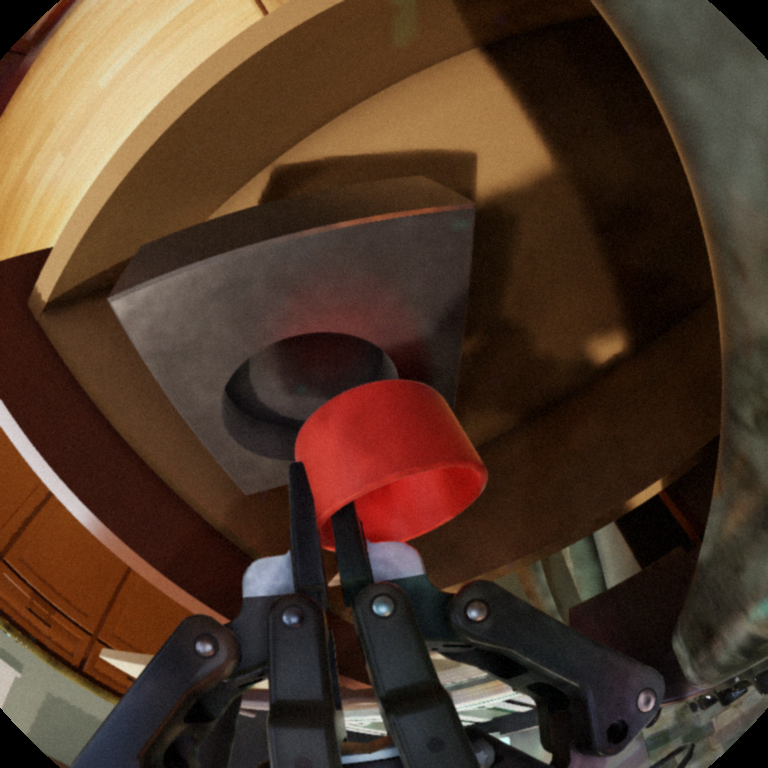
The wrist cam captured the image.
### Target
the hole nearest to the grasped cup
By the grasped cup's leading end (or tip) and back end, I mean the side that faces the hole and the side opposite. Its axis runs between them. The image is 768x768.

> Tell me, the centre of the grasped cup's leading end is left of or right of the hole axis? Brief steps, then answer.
Leading end at (371, 432), hole at (312, 407)
Gap along the axis ≈ 7.5 mm
Pushed straight in, it lands at (364, 415)
Its miss has a component of 47.3 px right
Scale that way ≈ 3.06 px/mm
Offset = 47.3 / 3.06 = 15.5 mm
Answer: right

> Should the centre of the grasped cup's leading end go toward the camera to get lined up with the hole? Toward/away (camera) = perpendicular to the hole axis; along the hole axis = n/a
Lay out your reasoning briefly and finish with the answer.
Leading end at (371, 432), hole at (312, 407)
Gap along the axis ≈ 7.5 mm
Pushed straight in, it lands at (364, 415)
Its miss has a component of 23.0 px away from the camera
Scale that way ≈ 1.95 px/mm
Offset = 23.0 / 1.95 = 11.8 mm
Answer: yes

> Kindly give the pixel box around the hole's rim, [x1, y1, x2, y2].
[220, 332, 399, 460]

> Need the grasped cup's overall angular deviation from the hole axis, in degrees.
0°
